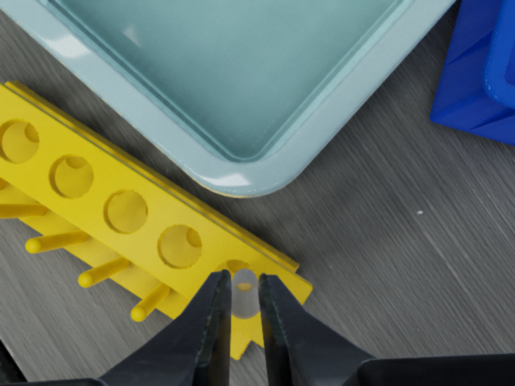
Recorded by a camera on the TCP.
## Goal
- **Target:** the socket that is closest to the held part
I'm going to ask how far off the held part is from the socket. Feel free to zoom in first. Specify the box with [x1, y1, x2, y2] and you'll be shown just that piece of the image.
[190, 220, 300, 330]
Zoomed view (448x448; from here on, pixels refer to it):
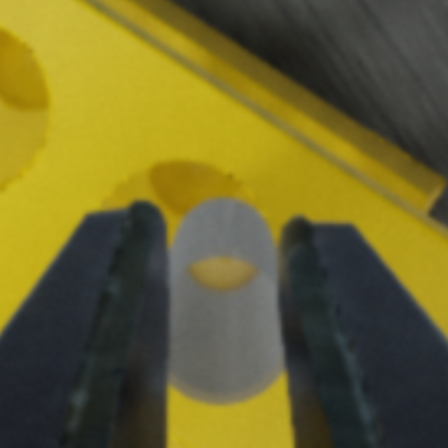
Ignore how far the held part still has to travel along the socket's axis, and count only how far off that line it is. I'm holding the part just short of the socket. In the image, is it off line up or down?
up
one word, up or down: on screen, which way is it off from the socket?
up
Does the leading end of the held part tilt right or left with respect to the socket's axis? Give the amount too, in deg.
Left, 0.3°
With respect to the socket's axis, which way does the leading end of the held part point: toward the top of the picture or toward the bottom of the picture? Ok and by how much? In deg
Down, 4.7°
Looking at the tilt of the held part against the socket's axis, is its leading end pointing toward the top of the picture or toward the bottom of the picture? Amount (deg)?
Down, 4.7°
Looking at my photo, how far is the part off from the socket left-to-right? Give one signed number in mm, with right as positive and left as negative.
+5.3 mm
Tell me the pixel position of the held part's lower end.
(223, 243)
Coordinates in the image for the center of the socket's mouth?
(180, 252)
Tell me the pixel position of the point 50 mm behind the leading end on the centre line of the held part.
(222, 290)
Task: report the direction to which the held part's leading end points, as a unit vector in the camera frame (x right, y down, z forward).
[-0.03, 0.11, 0.99]
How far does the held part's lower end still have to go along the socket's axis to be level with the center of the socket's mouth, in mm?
Unclear from nearly end-on: about 1 to 25 mm. A side view would help.
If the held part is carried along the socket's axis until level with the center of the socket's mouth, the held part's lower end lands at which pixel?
(223, 237)
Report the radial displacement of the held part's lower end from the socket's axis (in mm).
5.6 mm
